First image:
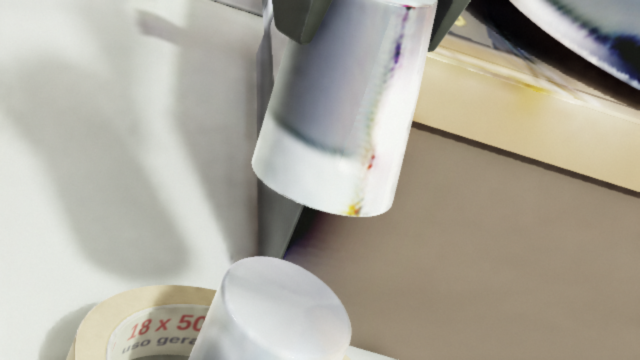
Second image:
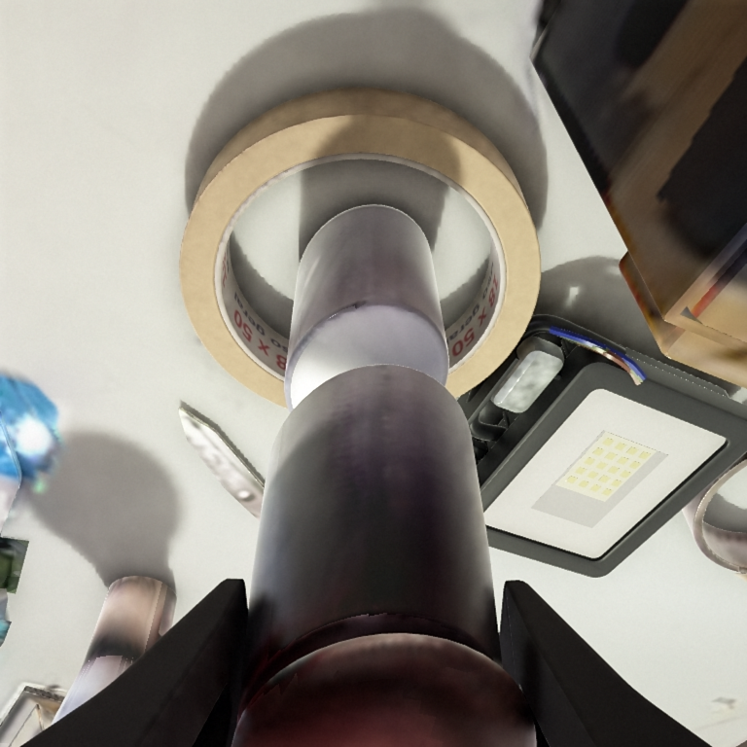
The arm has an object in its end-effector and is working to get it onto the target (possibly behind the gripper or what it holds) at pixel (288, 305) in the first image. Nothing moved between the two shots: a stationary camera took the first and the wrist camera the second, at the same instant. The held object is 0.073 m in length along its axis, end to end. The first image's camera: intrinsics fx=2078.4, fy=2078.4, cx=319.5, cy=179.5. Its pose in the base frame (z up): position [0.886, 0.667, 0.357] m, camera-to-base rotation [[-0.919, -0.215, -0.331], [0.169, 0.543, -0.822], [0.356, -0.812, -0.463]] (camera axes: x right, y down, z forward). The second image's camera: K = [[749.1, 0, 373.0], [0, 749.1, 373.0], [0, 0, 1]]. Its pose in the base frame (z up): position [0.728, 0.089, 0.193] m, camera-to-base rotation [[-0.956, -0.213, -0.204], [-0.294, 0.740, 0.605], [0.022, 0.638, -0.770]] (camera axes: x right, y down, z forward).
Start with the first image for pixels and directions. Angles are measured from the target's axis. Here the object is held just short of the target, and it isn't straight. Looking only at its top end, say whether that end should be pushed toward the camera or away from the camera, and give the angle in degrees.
Toward the camera, 9°
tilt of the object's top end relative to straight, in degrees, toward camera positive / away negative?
-9°
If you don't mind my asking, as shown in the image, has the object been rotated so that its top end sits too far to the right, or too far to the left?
Its top end sits 9° too far to the left.
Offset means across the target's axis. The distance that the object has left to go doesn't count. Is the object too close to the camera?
No.
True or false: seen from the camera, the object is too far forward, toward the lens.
False
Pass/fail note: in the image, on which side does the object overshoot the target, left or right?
Left
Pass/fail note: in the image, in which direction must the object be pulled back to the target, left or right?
Right
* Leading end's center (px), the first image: (321, 182)
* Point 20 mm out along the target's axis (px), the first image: (313, 248)
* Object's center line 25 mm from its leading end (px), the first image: (343, 97)
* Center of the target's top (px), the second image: (365, 385)
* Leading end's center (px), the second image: (368, 473)
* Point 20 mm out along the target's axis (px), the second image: (367, 443)
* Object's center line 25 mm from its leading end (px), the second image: (368, 557)
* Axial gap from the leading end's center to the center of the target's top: 36.7 mm
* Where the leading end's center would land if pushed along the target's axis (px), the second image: (366, 358)
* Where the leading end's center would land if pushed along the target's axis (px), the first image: (275, 286)
